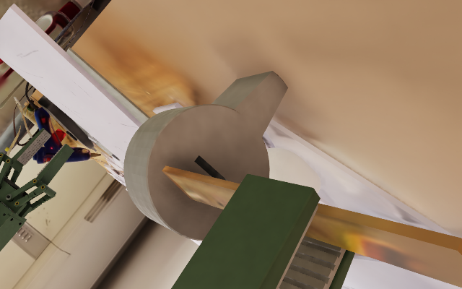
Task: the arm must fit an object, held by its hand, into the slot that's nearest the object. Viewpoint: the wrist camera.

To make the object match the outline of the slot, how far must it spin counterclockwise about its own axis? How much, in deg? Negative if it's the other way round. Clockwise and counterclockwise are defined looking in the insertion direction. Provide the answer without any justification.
+1

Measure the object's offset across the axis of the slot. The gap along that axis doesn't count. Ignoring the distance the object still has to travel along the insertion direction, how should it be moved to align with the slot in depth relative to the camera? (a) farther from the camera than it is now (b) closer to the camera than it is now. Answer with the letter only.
a

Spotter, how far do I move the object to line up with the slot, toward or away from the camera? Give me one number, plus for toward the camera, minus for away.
-20.2 mm

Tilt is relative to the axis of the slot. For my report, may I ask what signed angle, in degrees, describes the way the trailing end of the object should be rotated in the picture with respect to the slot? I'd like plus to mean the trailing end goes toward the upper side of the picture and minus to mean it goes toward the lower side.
+2°

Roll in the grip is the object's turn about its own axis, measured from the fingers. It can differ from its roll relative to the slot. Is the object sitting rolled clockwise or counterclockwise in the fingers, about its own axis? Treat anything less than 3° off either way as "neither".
neither

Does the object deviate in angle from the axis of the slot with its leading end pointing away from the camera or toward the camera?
toward

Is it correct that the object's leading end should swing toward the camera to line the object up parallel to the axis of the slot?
no

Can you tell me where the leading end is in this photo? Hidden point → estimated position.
(177, 182)

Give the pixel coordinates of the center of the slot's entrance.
(212, 172)

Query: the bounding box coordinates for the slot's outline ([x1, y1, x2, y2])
[194, 155, 230, 189]

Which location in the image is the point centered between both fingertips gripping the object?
(297, 223)

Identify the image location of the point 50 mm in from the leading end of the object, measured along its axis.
(280, 212)

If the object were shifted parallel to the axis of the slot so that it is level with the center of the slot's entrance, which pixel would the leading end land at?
(166, 179)

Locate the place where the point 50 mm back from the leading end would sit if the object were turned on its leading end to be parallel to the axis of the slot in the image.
(241, 199)

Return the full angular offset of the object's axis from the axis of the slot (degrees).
19°
